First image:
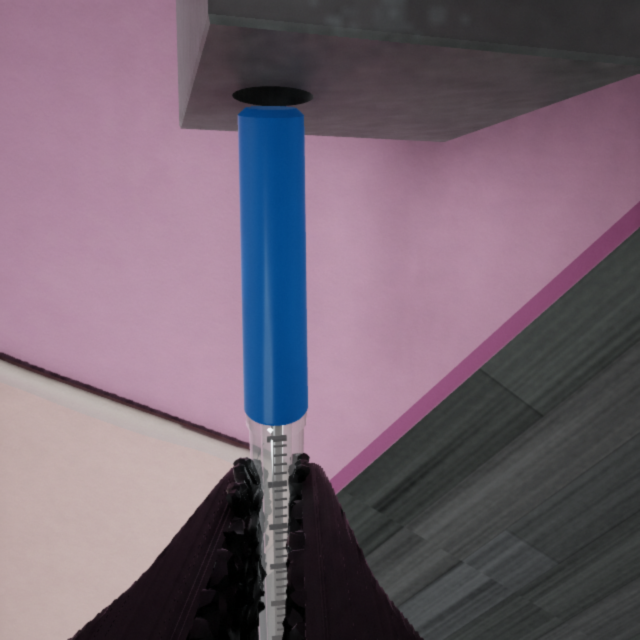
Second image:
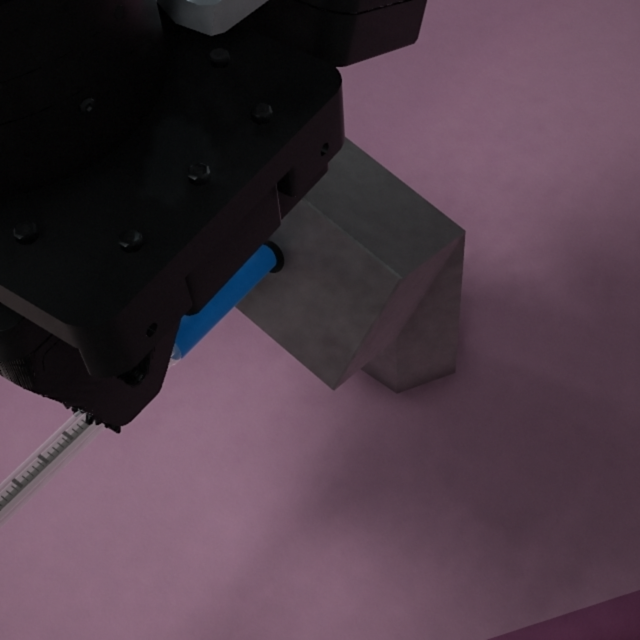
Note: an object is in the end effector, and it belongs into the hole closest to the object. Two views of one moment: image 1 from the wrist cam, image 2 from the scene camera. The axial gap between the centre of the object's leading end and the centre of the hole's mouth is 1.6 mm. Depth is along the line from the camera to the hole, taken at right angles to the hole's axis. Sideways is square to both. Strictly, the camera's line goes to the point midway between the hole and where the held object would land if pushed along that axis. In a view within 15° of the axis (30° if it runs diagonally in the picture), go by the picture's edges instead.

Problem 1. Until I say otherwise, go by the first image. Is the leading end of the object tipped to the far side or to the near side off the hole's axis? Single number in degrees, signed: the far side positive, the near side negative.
-17
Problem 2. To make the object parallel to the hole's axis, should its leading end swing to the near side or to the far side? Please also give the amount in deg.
17° to the far side
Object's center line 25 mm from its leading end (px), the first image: [274, 306]
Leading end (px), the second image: [266, 253]
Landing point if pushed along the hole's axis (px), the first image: [270, 93]
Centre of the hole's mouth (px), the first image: [273, 96]
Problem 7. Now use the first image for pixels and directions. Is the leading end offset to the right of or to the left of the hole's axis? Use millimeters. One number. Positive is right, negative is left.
-0.3
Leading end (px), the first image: [271, 107]
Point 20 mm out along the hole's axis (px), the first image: [274, 265]
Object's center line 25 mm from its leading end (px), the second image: [208, 308]
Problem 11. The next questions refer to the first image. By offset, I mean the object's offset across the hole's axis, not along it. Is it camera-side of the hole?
Yes.
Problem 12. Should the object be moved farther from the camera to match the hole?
Yes
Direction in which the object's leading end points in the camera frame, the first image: [0.01, -0.92, -0.40]
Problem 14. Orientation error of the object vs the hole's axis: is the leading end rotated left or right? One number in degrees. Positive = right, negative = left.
0
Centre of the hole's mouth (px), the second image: [269, 256]
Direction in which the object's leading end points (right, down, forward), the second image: [0.58, -0.61, 0.54]
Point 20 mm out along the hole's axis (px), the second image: [225, 283]
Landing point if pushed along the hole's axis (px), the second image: [270, 251]
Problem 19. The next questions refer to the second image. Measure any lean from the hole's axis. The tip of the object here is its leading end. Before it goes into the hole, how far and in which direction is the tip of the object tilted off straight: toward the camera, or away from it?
13° toward the camera
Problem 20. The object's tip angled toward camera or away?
toward
